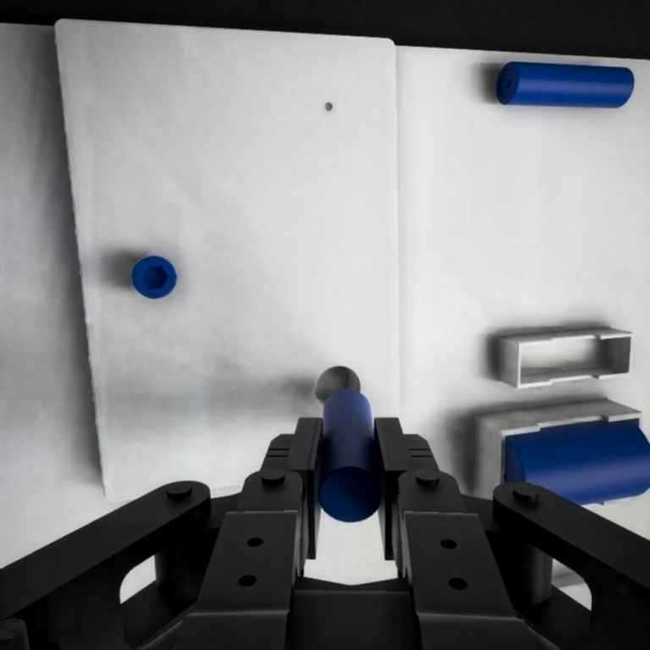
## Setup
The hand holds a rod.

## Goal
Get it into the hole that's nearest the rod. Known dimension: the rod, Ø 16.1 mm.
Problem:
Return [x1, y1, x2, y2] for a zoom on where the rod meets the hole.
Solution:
[250, 330, 480, 560]
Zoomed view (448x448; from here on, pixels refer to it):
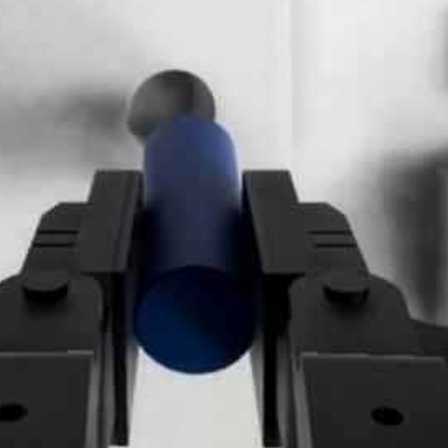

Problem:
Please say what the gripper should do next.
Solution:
Tilt the rod's back end 15.3° right and 7.3° toward the top of the picture, pivoting on its leading end. Move the rod 4 mm toward the top of the picture. Then push it straight in.
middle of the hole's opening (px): (171, 114)
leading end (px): (189, 157)
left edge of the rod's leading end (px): (143, 155)
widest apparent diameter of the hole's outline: 91 px
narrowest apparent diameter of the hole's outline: 84 px
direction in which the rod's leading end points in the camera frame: [0.03, -0.28, 0.96]
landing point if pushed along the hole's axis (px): (171, 137)
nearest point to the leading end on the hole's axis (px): (190, 133)
